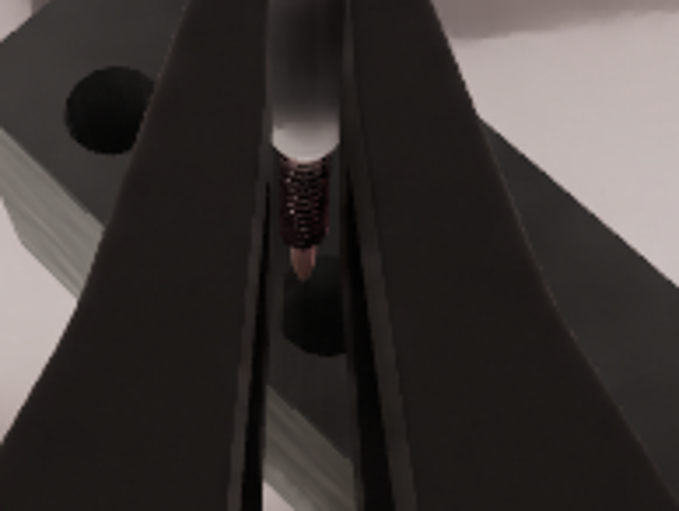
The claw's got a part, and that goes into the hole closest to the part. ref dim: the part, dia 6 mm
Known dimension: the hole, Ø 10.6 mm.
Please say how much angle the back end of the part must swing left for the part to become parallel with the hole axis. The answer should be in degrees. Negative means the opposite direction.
-1

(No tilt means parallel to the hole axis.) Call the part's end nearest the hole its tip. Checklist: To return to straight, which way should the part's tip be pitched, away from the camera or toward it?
The tip should be pitched 7° away from the camera.

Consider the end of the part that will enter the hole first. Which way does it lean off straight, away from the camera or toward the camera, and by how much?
Toward the camera, 7°

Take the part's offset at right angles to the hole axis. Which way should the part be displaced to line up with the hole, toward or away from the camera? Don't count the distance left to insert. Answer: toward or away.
away

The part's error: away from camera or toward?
Toward the camera.
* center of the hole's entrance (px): [327, 305]
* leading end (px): [303, 277]
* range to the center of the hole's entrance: 13.4 cm
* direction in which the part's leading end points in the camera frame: [-0.05, 0.46, 0.88]
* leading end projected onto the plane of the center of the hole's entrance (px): [301, 324]
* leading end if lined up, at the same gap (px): [331, 256]
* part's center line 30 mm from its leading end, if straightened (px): [309, 112]
